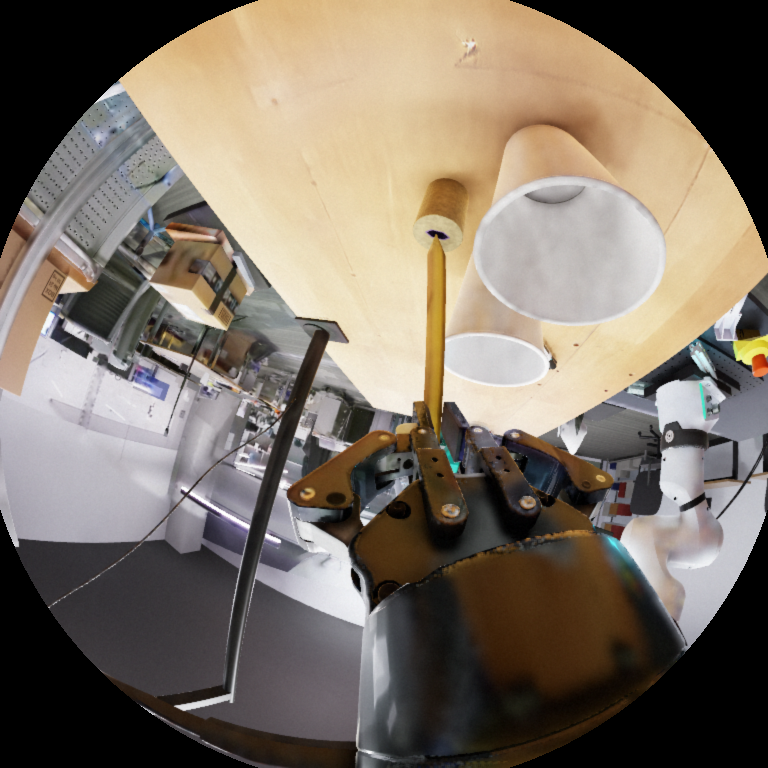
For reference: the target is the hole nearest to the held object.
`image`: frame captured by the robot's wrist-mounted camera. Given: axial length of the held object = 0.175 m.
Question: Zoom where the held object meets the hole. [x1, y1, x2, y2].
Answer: [390, 200, 500, 310]
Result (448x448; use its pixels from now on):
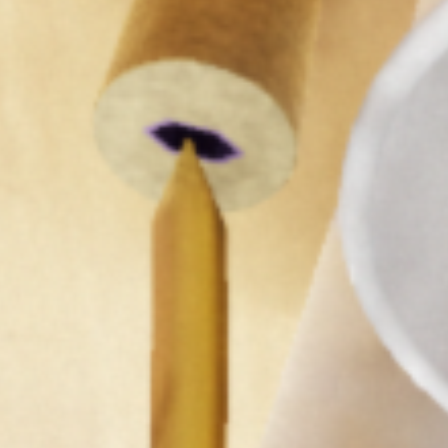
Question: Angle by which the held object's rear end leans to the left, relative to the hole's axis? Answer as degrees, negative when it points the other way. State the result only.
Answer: -13.3
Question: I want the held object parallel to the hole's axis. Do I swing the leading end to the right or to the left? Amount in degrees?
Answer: right, 13.3°
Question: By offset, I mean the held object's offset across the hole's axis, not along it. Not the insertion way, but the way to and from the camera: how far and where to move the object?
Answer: 2.9 mm farther from the camera
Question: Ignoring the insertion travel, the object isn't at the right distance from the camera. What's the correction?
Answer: Move it farther from the camera.
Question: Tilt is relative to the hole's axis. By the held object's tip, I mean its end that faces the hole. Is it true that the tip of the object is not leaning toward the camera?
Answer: No
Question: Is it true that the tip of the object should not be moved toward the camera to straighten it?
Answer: Yes
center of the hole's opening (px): (193, 141)
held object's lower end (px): (188, 140)
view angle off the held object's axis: 64.1°
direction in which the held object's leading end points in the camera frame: [0.03, -1.00, -0.09]
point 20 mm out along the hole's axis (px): (173, 219)
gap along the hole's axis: 0.0035 m
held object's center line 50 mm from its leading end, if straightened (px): (128, 366)
